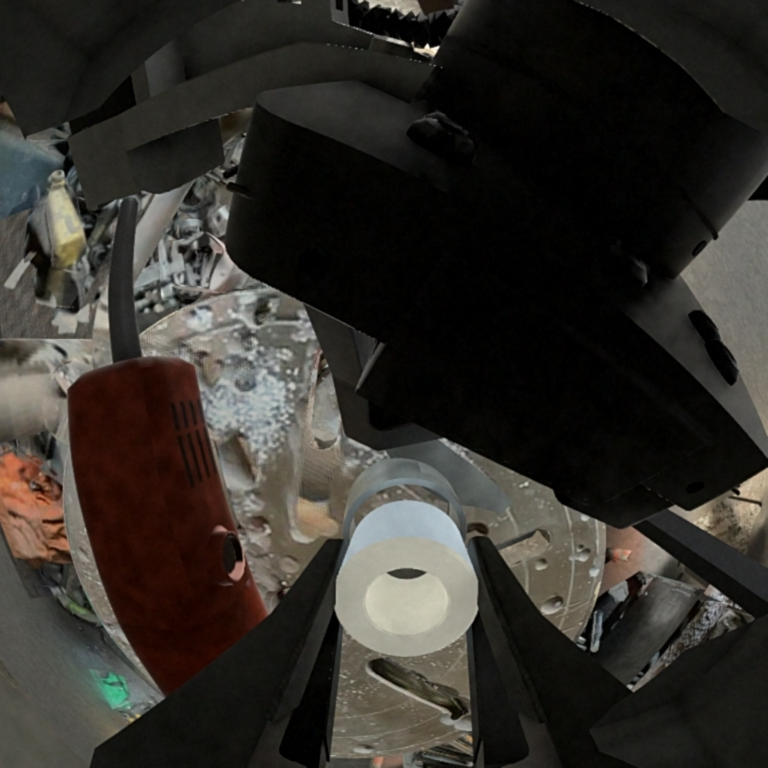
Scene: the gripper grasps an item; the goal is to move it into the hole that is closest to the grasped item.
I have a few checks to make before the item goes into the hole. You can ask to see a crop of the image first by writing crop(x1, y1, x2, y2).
crop(280, 420, 550, 690)
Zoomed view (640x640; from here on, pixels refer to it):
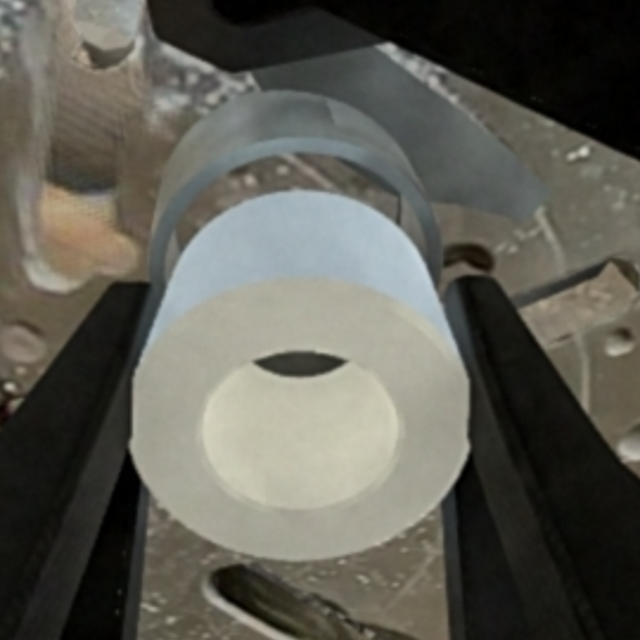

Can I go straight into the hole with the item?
Not yet. Swing the item's tail end 3.3 degrees to the right and 6.8 degrees further from the camera, pivoting on its leading end. Shift the item 0.004 m nearer to the camera. Then slide it straight in.

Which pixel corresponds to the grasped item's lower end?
[300, 311]

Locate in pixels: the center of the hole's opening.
[297, 273]

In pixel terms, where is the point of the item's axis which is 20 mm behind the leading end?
[300, 381]

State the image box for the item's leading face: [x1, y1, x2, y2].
[169, 188, 430, 420]

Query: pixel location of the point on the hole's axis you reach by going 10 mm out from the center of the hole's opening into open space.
[302, 310]

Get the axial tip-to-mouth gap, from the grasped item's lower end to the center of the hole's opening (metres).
0.004 m

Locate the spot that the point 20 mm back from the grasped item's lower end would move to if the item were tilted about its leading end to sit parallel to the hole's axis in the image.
[313, 397]

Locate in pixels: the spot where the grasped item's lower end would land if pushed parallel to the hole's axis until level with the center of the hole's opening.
[298, 297]
